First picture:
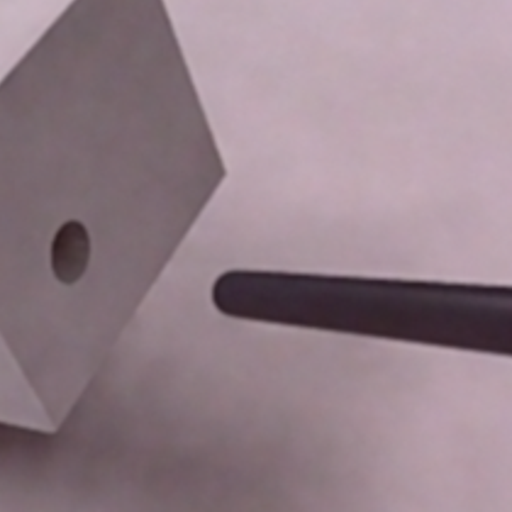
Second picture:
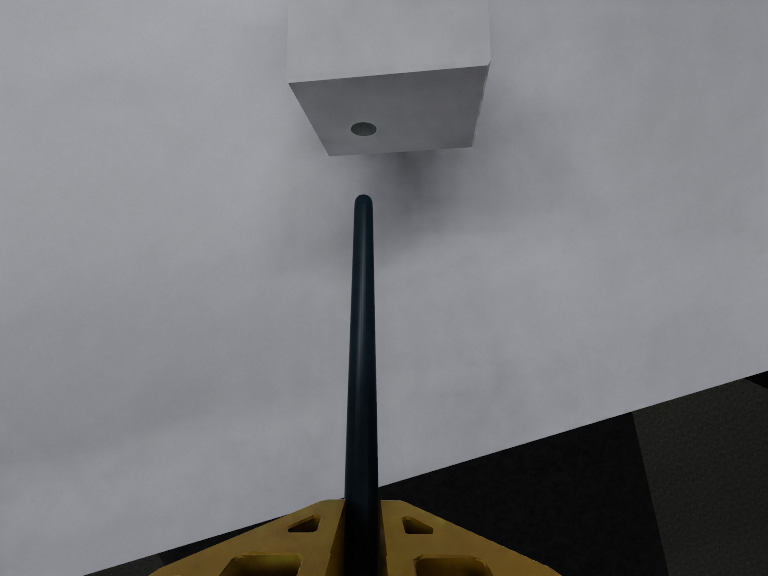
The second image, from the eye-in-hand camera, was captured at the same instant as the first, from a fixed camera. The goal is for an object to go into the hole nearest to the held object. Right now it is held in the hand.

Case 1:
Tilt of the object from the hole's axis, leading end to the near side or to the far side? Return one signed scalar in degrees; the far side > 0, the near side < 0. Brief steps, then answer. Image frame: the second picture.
Leading end at [363, 195]
50 mm back along its center line: [362, 408]
If it were straight, that would be at [363, 406]
The difference has a component of 1.5 px to the near side
At about 0.73 px/mm, that's 1.5 / 0.73 = 2.1 mm
Its rear end leans asin(2.1 / 50) = 2° that way, so its leading end points to the far side
Final answer: 2
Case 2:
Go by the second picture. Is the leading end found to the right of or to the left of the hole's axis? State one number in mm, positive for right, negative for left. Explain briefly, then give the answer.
Leading end at [363, 195], hole at [363, 129]
Gap along the axis ≈ 15.8 mm
Pushed straight in, it lands at [363, 134]
Its miss has a component of 0.0 px left
Scale that way ≈ 4.06 px/mm
Offset = 0.0 / 4.06 = 0.0 mm
Final answer: 0.0
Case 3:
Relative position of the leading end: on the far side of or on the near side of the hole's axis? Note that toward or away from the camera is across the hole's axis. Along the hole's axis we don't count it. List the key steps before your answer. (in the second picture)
The second picture: leading end at [363, 195], hole at [363, 129]
The first picture: leading end at [216, 292], hole at [70, 252]
Let g be the gap along the axis, d the offset away from the second picture's camera, and s the offset to the right in the second picture
s ≈ 0.0 mm
In the second picture it looks 15.0 mm out along the axis: 0.87 g + 0.49 d = 15.0
In the first picture it looks 2.0 mm across the axis (down is positive): 0.79 d - 0.61 s = 2.0
Solving: g = 15.8 mm, d = 2.5 mm
Final answer: Far side
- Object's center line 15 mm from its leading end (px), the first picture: [366, 307]
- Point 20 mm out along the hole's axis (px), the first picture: [251, 274]
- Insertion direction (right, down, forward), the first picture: [-0.85, -0.10, 0.52]
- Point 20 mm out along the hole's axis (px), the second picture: [363, 208]
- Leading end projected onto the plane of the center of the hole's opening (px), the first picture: [77, 273]
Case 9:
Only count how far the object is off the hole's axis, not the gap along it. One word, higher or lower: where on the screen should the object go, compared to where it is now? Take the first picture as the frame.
higher
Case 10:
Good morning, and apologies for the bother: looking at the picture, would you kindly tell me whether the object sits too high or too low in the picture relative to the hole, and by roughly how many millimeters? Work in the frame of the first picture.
Too low, by 1.9 mm
